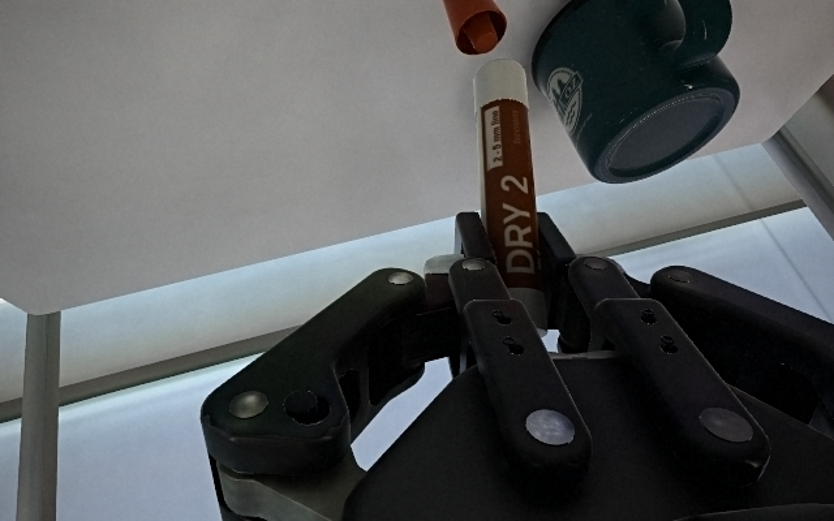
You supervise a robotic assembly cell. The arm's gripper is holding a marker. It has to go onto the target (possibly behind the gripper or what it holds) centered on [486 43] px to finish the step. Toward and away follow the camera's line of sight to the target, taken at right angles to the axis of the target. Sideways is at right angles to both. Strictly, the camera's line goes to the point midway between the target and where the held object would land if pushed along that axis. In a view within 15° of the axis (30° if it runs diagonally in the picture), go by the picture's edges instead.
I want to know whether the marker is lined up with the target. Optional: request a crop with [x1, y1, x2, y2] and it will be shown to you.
[430, 0, 570, 140]
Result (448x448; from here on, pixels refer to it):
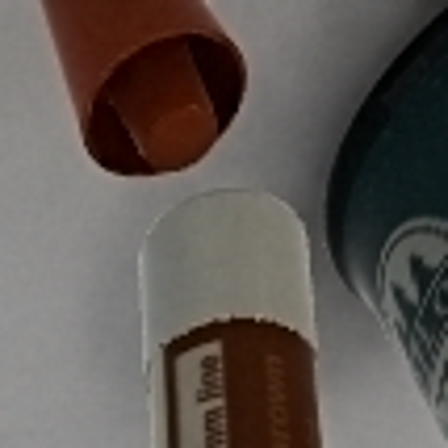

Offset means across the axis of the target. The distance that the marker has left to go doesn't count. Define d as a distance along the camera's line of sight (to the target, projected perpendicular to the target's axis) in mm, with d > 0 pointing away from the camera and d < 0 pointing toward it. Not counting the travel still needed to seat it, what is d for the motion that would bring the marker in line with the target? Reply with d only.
-5

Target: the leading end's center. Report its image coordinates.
(222, 244)

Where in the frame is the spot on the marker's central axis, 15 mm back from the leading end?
(230, 359)

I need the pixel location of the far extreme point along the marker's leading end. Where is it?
(246, 295)

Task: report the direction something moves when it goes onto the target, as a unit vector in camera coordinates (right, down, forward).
[-0.28, -0.86, 0.43]

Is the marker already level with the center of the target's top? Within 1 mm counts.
no

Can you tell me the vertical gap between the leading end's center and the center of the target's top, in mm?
10

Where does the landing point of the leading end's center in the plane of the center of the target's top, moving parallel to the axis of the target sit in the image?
(189, 177)

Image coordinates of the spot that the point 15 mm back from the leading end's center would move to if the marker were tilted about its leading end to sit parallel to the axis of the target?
(272, 347)

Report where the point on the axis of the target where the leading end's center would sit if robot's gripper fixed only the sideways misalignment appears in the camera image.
(215, 209)
